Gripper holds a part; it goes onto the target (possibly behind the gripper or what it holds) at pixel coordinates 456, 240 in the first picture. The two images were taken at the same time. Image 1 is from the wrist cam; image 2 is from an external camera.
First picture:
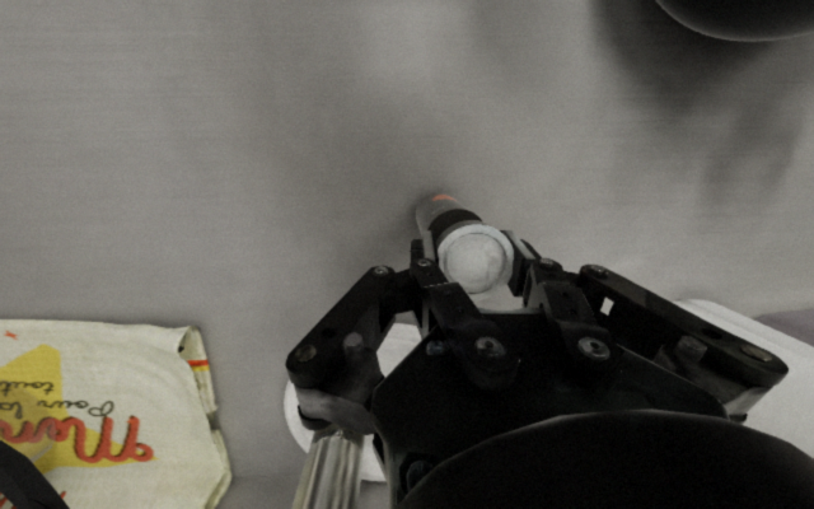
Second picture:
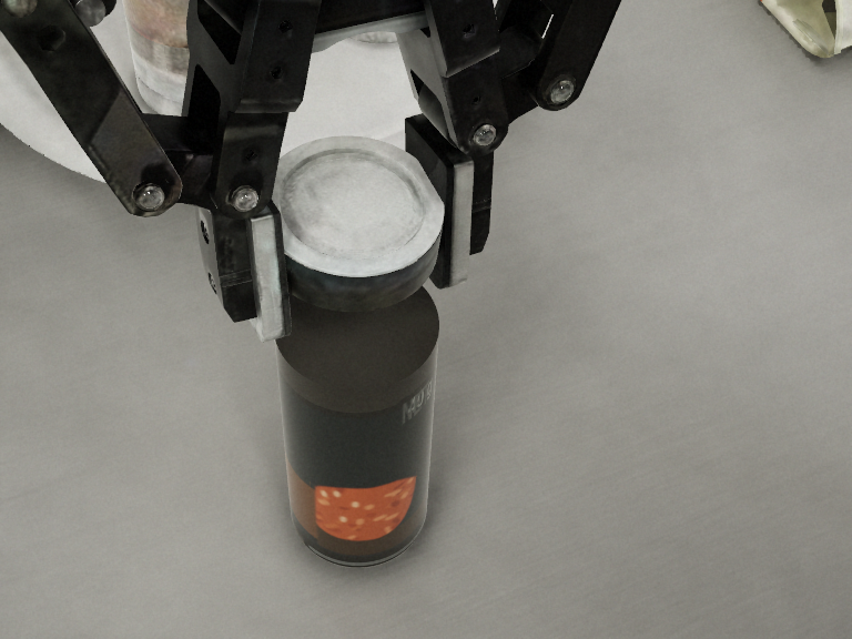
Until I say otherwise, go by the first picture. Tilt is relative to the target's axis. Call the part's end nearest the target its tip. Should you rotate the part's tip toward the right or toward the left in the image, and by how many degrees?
Toward the left, 3°

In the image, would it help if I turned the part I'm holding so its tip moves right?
No

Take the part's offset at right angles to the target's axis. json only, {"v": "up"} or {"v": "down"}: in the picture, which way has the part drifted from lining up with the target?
{"v": "down"}

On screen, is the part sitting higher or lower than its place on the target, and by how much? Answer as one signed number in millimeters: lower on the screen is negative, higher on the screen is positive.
-1.0 mm

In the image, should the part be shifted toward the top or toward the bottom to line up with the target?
Toward the top

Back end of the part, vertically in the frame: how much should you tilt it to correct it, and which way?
3°, down

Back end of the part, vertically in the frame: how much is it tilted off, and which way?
3°, up

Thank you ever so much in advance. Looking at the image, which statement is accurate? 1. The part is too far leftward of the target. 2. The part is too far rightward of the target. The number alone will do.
2

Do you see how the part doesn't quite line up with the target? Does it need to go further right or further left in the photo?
It needs to go further left.
